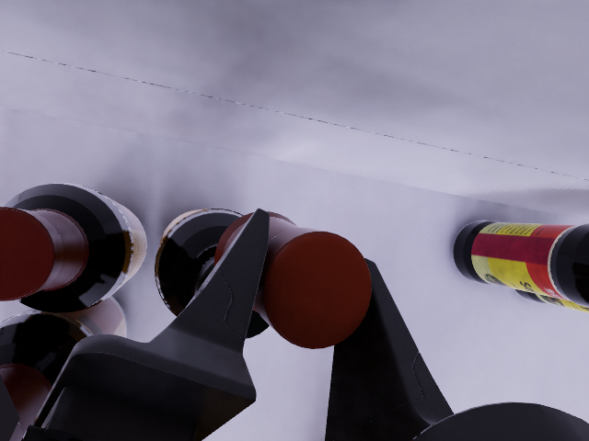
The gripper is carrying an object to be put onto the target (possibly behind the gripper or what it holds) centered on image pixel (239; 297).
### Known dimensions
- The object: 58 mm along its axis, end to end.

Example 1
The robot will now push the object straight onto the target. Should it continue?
No. Swing the object's back end 4.8° left and 2.5° up in the image, pivoting on its leading end. Move the object 8.8 mm left and 13.9 mm down in the image. Then push it straight on.
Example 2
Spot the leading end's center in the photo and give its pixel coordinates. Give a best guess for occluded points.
[263, 261]
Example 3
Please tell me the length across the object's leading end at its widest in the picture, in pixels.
100
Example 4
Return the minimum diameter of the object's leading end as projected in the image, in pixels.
95
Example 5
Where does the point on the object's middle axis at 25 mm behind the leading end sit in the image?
[284, 270]
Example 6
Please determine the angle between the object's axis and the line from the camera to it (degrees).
17.7
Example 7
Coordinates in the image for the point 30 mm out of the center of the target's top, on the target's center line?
[253, 311]
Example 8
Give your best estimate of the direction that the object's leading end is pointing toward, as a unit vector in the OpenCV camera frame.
[-0.34, -0.05, 0.94]
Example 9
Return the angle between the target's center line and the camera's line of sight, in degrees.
12.4
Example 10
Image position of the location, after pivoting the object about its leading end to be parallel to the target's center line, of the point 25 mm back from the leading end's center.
[278, 267]
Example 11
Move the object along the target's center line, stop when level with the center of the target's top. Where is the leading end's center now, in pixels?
[262, 260]
